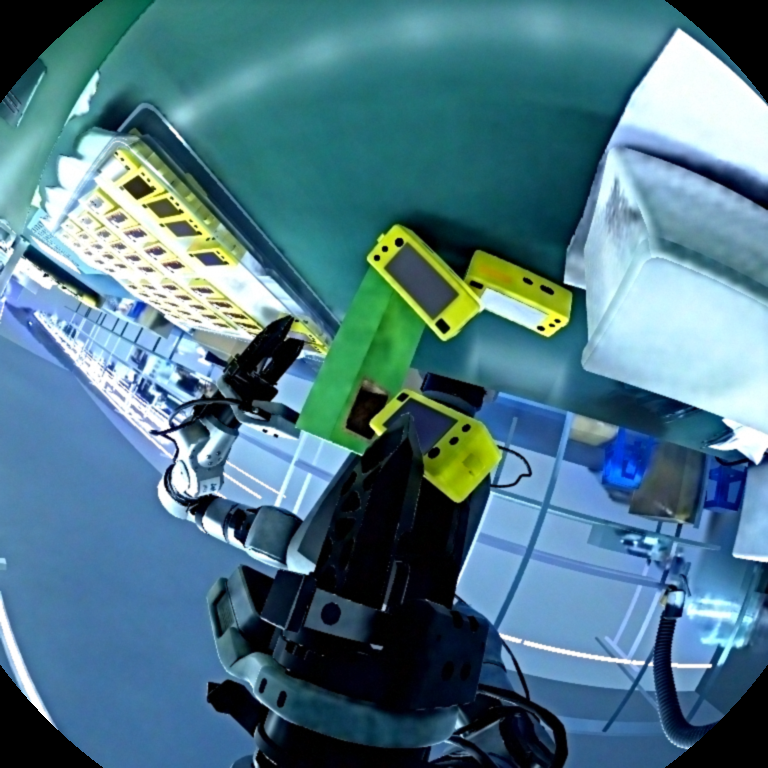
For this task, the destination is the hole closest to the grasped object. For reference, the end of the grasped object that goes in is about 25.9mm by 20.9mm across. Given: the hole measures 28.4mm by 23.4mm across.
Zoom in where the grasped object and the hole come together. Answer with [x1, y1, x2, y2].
[300, 300, 580, 580]
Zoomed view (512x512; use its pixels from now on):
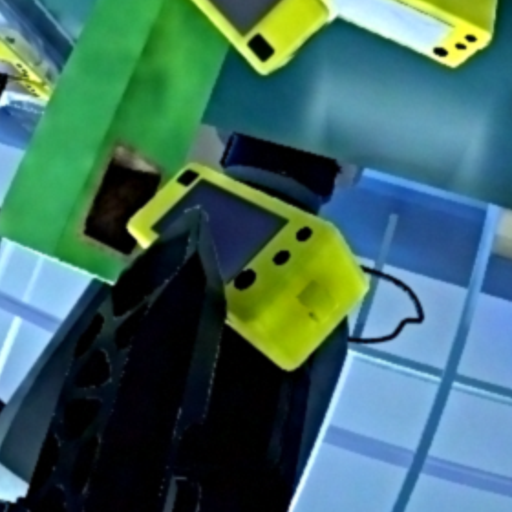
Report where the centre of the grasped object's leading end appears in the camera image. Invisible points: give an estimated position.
x=177, y=215
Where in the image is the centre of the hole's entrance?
x=124, y=202
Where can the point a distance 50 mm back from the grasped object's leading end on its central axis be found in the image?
x=284, y=284
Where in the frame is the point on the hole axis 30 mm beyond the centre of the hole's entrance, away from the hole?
x=200, y=220
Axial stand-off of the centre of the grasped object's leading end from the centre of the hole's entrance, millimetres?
23 mm
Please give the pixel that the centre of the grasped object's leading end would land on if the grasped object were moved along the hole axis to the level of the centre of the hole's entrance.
x=120, y=202
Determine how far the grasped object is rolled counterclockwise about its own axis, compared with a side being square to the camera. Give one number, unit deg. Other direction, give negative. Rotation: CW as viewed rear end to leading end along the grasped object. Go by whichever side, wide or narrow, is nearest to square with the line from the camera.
-15.2
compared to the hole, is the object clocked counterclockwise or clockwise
clockwise
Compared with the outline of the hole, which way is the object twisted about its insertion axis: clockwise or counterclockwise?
It's twisted clockwise.
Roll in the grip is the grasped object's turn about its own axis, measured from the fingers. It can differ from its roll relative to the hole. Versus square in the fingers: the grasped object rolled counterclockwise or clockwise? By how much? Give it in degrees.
Clockwise, 5.3°
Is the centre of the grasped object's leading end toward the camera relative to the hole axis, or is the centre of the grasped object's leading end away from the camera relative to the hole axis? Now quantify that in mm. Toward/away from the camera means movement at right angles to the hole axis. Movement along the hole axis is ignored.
Toward, 2 mm
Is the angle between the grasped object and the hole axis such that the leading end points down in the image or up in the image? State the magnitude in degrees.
Up, 10.2°
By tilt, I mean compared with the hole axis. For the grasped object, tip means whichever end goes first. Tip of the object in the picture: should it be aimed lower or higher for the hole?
lower
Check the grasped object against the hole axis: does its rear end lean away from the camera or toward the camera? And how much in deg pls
Toward, 19.0°
